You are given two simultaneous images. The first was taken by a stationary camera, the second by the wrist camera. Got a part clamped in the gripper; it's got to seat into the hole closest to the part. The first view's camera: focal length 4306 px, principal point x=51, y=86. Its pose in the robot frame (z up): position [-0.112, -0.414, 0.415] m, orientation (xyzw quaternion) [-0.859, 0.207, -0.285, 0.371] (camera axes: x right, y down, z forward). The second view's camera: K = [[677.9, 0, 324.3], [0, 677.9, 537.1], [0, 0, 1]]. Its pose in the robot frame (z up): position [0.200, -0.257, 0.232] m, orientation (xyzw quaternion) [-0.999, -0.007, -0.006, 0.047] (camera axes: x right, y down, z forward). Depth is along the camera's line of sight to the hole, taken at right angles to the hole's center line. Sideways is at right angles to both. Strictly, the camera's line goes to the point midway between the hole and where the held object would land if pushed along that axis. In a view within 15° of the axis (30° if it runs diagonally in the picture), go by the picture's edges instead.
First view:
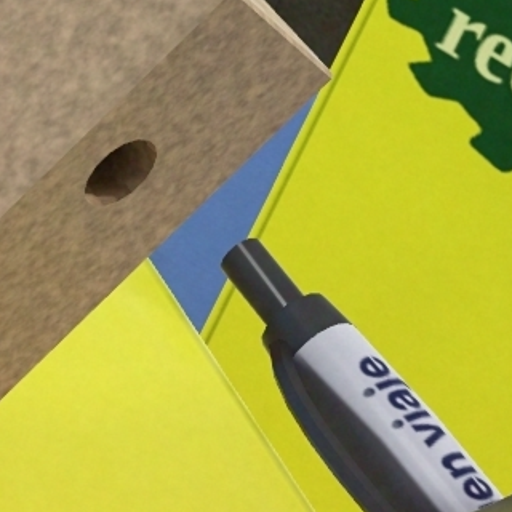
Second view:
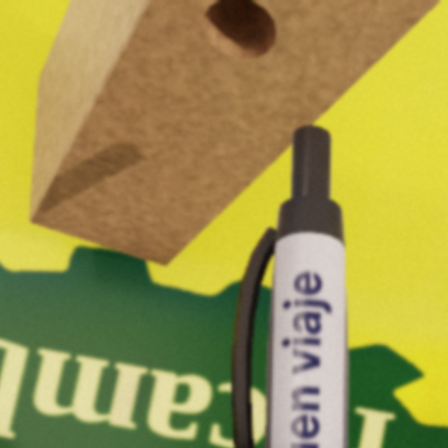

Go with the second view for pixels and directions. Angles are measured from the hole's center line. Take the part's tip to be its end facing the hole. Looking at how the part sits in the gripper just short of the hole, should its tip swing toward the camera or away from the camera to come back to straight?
Its tip should swing 3.1° away from the camera.
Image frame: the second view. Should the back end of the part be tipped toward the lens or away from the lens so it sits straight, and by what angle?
Toward the lens, 3.1°
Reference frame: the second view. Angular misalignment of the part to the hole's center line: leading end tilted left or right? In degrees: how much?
0.6° left
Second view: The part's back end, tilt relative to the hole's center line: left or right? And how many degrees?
0.6° right
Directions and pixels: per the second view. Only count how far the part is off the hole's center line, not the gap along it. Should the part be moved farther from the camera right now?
No
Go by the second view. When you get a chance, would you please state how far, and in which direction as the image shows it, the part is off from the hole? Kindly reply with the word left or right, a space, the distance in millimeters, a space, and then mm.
right 10 mm
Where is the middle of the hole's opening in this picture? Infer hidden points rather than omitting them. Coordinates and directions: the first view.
x=120, y=172
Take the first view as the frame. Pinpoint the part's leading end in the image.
x=240, y=254
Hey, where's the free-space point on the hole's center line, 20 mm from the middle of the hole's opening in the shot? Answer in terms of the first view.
x=229, y=297
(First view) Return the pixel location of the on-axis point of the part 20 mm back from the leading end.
x=348, y=387
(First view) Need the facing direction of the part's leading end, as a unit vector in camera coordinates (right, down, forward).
[-0.55, -0.68, 0.49]
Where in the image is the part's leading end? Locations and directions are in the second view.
x=311, y=137
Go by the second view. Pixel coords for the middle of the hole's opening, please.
x=239, y=29
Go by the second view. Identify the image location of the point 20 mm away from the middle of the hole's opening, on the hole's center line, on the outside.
x=234, y=177
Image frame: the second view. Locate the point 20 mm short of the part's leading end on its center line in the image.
x=309, y=287
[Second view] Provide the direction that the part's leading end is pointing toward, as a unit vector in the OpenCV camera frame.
[0.02, -1.00, 0.04]
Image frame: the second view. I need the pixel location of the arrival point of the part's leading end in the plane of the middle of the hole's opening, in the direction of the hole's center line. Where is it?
x=314, y=52
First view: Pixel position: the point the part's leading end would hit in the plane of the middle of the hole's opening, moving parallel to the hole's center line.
x=175, y=181
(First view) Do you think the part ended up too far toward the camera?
No
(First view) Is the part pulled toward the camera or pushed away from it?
pushed
